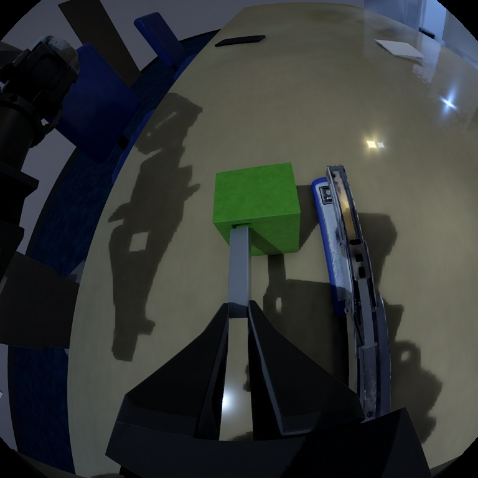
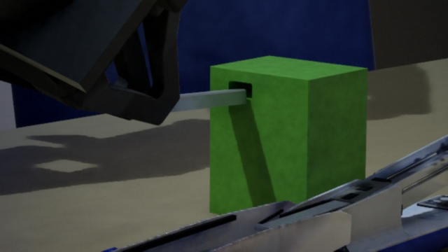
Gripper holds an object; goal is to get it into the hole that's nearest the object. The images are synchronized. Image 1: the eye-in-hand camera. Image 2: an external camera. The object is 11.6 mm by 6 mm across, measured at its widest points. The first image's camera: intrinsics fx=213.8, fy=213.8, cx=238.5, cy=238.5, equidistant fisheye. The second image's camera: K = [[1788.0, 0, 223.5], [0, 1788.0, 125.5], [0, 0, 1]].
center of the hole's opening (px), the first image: x=242, y=226
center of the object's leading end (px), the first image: x=240, y=230
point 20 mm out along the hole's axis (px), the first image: x=242, y=257
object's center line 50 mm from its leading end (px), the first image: x=239, y=313
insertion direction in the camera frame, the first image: [0.00, -0.91, 0.42]
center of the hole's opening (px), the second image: x=240, y=90
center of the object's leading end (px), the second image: x=235, y=96
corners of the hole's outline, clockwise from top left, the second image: x=228, y=80, x=252, y=83, x=252, y=100, x=228, y=96
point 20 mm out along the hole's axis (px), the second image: x=208, y=96
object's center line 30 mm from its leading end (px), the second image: x=186, y=101
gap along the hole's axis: 1.2 mm
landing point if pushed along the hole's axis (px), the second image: x=237, y=96
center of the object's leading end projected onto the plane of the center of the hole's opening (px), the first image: x=240, y=228

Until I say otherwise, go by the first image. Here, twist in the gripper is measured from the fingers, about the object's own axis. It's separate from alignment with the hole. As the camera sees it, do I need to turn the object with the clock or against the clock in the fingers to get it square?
with

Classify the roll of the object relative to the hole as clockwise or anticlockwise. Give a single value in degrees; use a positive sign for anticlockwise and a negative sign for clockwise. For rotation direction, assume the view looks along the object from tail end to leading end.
8

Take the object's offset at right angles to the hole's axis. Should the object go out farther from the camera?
No

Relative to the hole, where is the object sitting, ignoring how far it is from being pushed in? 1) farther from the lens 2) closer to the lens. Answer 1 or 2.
1

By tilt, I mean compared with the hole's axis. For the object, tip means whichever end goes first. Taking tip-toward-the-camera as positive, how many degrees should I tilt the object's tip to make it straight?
3 degrees

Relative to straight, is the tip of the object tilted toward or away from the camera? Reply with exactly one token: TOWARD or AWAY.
AWAY

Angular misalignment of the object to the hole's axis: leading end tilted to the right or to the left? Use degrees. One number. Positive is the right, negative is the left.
1

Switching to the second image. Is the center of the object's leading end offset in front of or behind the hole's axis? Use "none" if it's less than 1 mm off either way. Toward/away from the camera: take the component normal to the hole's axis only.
behind

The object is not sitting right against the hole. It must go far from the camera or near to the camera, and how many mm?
Near to the camera, by 2.3 mm.

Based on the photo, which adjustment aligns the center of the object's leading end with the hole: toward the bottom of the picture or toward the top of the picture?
up

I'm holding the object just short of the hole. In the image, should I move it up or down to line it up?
up
